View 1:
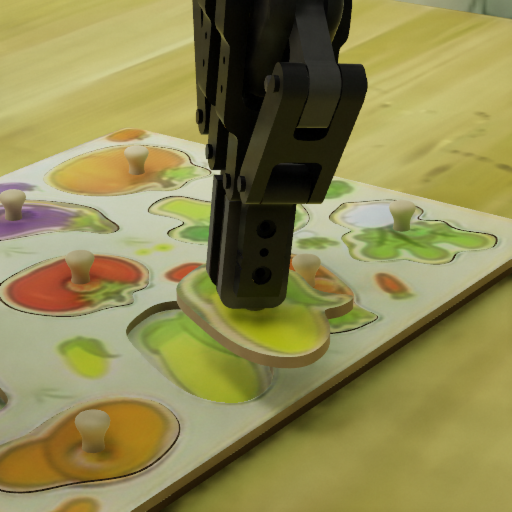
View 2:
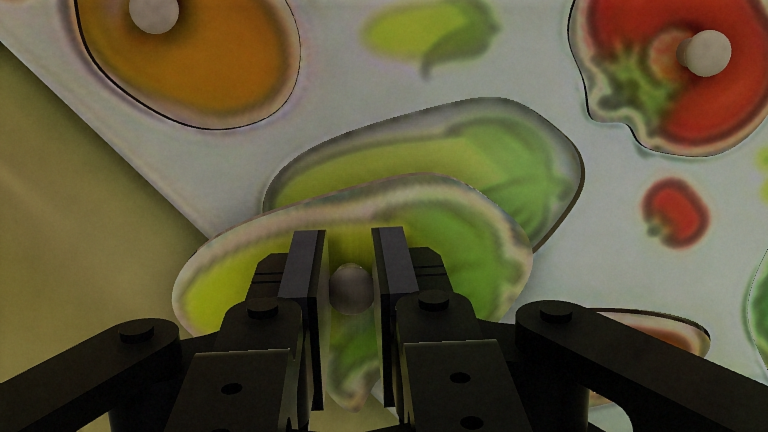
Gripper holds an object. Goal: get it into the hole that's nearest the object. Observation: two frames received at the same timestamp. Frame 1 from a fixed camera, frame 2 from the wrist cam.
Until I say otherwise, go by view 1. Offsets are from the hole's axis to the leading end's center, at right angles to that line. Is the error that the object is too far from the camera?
No
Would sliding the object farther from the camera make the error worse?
No
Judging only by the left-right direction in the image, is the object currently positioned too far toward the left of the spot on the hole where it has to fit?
No
